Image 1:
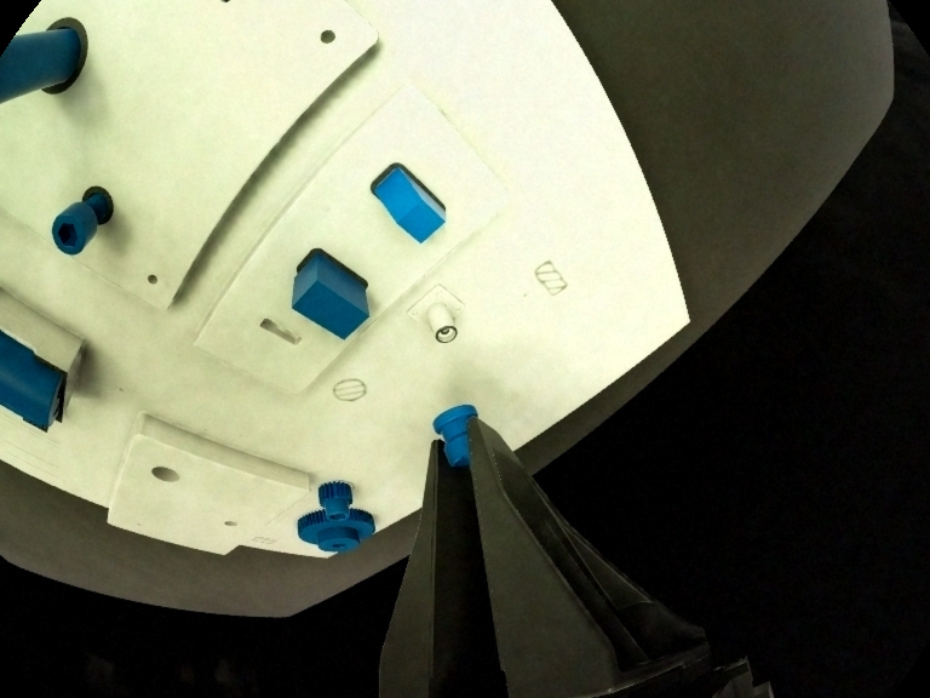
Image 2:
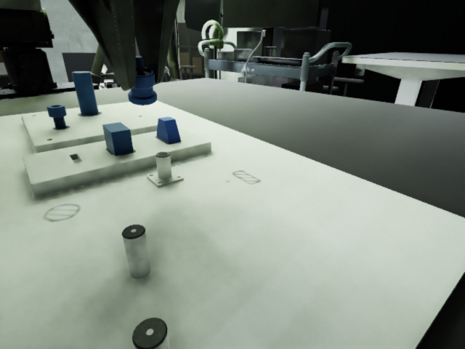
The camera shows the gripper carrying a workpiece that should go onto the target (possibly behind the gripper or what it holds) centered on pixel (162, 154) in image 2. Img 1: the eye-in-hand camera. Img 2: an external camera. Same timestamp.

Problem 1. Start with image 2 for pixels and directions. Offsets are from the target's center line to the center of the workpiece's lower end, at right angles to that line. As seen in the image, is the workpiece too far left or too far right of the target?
Too far left
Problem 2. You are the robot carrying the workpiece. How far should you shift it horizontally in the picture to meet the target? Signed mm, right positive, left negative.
+7 mm
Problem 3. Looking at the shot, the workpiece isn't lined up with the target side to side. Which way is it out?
Left
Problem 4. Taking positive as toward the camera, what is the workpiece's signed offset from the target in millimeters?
+1 mm
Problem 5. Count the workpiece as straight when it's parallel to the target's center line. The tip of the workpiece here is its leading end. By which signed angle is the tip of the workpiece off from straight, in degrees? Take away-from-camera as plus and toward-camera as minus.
+15°
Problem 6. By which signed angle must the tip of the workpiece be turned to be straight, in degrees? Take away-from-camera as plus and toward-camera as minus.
-15°
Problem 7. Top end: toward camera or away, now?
toward
